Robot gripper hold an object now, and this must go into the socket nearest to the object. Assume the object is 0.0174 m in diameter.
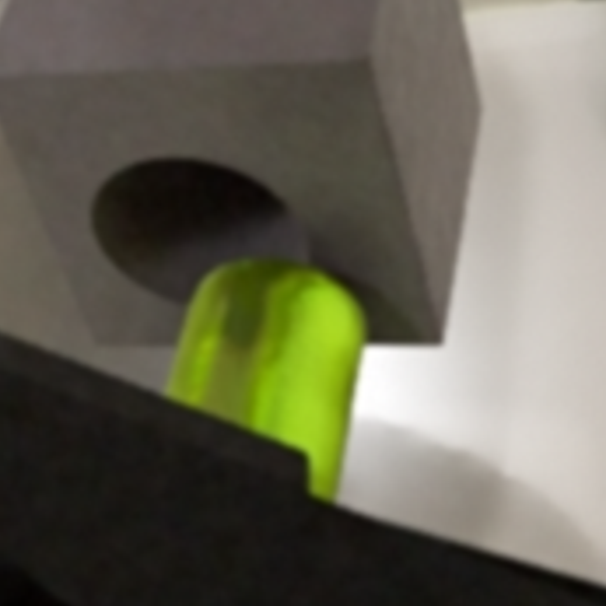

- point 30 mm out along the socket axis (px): [119, 492]

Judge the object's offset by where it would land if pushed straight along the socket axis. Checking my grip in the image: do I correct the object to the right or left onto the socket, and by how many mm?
Left, 10 mm
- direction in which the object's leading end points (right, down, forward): [0.19, -0.65, 0.74]
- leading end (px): [281, 311]
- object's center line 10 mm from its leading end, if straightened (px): [261, 392]
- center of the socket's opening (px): [198, 236]

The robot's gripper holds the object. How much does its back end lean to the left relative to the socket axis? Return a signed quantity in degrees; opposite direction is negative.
0
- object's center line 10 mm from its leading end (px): [262, 391]

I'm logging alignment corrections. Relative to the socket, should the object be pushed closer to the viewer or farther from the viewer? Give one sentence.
It should be pushed closer to the viewer.

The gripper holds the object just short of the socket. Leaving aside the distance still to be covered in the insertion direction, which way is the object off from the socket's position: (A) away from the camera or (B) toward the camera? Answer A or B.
A
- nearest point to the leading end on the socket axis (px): [190, 260]
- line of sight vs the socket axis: 49°
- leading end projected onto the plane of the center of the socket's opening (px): [287, 286]
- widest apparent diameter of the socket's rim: 223 px
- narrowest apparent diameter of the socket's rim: 146 px
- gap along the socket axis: 3 mm
